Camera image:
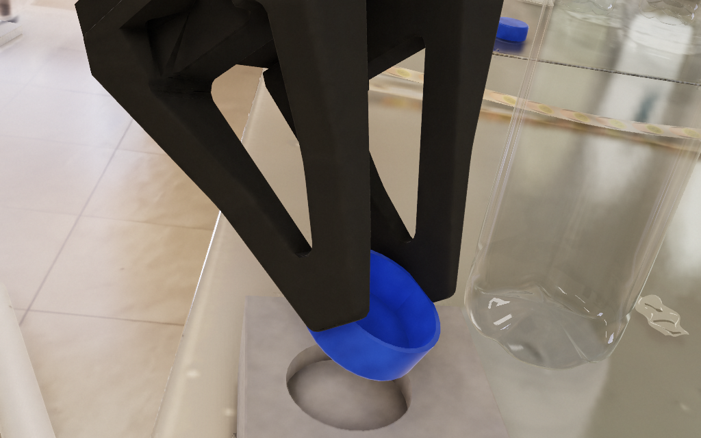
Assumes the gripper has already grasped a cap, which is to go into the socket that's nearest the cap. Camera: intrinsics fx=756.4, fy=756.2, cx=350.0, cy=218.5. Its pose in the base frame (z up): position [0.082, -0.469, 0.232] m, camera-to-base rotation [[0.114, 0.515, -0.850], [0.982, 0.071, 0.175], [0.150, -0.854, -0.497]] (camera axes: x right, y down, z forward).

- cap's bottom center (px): (356, 329)
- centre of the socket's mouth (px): (349, 382)
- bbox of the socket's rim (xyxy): [285, 341, 412, 430]
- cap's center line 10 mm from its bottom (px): (380, 299)
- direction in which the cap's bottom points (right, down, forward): [-0.52, 0.70, 0.50]
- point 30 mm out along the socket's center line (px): (369, 286)
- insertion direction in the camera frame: [-0.15, 0.85, 0.50]
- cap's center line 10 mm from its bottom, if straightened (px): (363, 292)
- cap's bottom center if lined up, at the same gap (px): (366, 298)

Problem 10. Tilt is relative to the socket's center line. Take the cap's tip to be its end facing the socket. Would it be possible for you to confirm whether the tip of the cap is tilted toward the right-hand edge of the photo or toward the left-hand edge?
It is tilted toward the left-hand edge.

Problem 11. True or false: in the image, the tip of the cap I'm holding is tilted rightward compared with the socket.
False

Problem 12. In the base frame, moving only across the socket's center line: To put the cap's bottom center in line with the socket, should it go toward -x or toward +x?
-x

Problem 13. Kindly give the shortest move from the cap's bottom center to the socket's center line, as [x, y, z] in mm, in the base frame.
[-11.4, 3.8, 0.0]

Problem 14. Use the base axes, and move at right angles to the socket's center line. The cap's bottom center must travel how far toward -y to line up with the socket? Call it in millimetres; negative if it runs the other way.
-4

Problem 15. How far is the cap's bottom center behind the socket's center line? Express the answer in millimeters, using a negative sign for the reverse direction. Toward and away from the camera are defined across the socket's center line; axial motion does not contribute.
-12

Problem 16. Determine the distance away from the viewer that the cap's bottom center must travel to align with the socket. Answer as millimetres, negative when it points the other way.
+12

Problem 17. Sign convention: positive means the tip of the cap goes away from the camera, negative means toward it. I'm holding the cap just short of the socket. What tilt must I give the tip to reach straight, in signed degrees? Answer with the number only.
-2

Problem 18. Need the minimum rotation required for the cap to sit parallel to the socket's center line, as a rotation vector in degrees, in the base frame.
[22, -7, 0]
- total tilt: 23°
